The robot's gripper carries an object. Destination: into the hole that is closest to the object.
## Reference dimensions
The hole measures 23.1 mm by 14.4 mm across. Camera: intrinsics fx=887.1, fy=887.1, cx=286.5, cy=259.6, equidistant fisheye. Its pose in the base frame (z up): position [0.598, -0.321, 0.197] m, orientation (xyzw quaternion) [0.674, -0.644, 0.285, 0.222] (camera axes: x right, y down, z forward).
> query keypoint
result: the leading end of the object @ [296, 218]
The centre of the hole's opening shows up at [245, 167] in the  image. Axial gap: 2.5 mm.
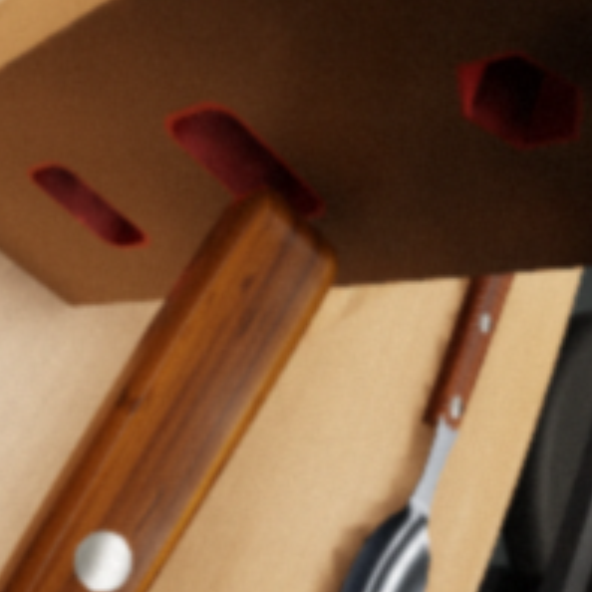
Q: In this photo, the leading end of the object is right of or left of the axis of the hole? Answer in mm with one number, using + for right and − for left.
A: 10

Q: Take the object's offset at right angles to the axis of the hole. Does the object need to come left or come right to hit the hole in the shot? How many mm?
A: Left, 10 mm

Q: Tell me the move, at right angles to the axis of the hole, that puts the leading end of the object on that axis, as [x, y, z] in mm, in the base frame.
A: [4.9, 8.0, -3.6]

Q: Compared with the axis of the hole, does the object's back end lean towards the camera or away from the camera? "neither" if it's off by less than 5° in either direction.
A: neither

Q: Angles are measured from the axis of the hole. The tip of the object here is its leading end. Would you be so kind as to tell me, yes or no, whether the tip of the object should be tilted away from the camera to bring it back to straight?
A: No

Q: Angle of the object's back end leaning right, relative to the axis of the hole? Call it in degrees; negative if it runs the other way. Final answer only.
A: -4

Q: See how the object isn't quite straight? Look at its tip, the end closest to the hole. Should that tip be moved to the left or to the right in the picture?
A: Left

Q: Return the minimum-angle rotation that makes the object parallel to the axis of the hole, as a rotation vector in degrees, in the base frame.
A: [0, -1, 5]

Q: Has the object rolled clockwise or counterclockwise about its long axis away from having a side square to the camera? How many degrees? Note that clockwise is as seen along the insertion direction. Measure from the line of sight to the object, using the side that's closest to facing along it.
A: 21° clockwise

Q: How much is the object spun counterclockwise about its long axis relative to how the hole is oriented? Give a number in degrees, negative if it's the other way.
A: 10

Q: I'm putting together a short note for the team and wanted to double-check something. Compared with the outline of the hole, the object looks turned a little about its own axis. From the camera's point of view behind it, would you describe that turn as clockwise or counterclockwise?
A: Counterclockwise
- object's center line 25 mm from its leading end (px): [211, 357]
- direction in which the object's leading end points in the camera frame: [0.45, -0.75, 0.49]
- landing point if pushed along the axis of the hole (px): [303, 204]
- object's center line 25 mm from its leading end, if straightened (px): [221, 367]
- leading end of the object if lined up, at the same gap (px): [237, 180]
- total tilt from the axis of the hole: 6°
